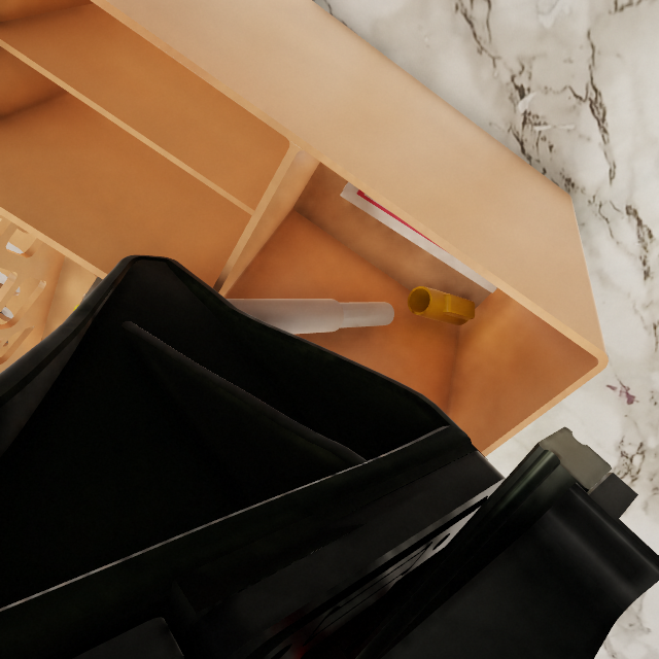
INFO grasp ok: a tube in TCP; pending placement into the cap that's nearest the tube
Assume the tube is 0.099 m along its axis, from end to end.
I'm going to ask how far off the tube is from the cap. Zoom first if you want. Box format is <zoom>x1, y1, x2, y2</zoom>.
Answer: <zoom>280, 240, 440, 400</zoom>
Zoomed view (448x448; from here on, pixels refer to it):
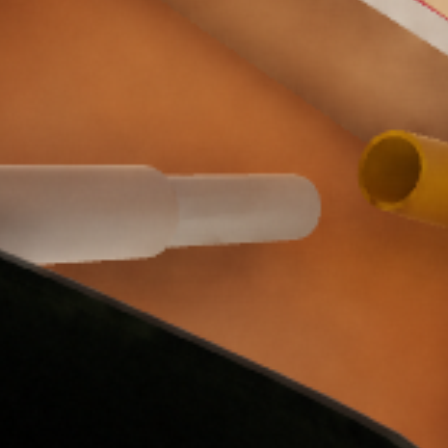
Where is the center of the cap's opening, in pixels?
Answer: (391, 170)
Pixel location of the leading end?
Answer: (294, 207)
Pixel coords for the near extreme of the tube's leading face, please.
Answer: (320, 214)
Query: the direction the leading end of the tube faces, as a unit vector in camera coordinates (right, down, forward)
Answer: [0.68, -0.04, 0.74]
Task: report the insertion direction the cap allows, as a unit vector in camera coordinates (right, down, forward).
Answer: [0.66, 0.11, 0.75]
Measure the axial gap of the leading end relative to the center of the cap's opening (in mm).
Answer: 12.5 mm
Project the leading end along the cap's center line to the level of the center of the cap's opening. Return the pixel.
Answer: (353, 220)
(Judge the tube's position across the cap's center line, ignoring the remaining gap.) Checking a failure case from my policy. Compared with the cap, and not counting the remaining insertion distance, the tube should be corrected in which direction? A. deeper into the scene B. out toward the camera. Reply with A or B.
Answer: B
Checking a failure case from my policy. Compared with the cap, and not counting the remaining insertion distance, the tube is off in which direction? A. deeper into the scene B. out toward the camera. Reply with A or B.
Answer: A
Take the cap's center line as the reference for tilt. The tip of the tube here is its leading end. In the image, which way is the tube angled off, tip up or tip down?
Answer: Tip up
